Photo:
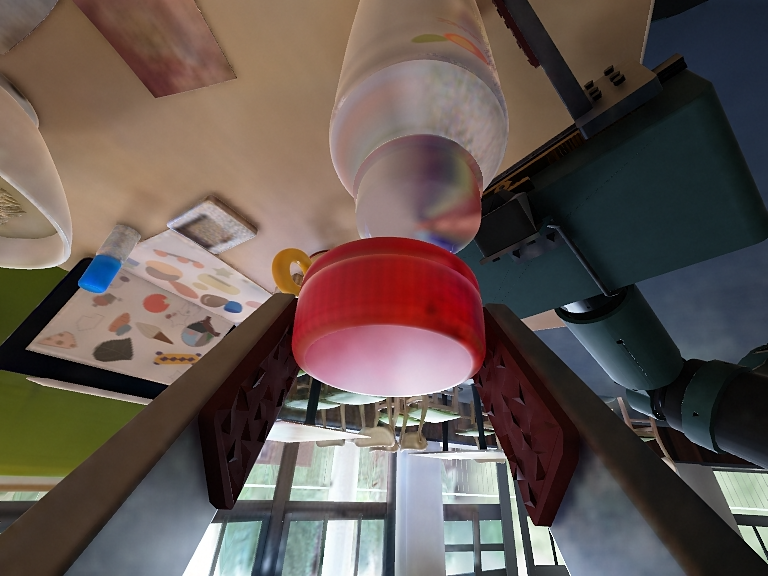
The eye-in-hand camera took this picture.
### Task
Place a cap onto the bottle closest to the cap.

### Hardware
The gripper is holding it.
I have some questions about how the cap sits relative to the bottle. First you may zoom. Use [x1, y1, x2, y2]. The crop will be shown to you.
[210, 90, 590, 470]
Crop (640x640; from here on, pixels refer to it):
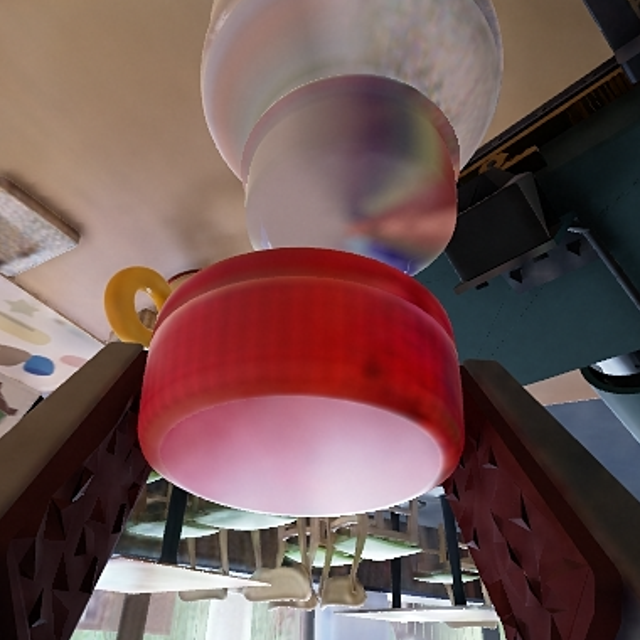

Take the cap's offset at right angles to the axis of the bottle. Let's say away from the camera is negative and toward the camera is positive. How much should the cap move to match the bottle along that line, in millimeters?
-2.3 mm

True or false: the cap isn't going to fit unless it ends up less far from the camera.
False

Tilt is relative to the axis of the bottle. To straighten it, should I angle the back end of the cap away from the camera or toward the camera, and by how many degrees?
Away from the camera, 6 degrees
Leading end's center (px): [302, 353]
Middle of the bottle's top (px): [349, 229]
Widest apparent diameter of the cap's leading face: 296 px
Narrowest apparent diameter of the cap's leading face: 177 px
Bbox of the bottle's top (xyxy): [244, 140, 456, 292]
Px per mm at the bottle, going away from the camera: 4.1
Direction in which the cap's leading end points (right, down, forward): [0.04, -0.79, 0.62]
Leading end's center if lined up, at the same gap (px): [350, 361]
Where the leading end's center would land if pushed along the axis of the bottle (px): [308, 220]
